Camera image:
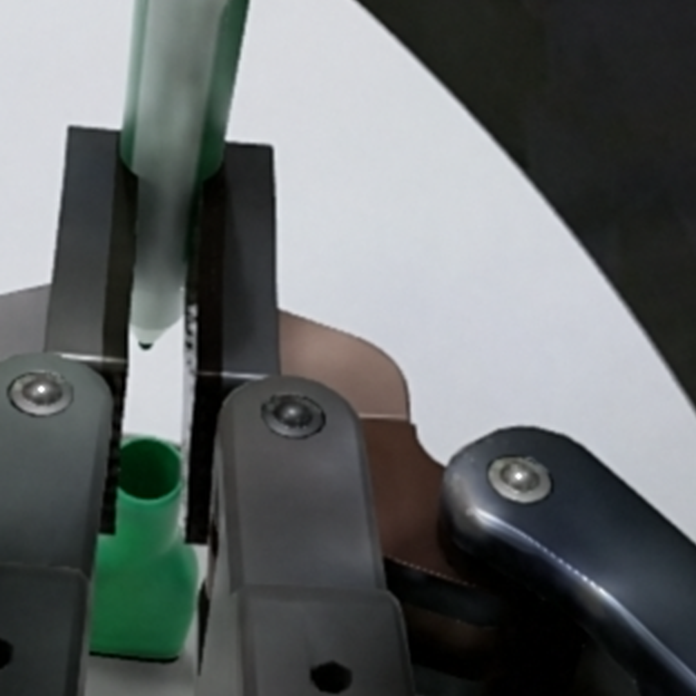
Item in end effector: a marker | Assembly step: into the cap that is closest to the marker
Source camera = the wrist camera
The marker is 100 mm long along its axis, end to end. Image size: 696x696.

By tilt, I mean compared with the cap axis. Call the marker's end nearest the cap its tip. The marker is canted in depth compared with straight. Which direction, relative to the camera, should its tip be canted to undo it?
Toward the camera
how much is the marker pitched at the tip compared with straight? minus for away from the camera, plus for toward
-9.5°
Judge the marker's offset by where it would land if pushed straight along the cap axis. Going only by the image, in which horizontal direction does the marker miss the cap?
Leftward
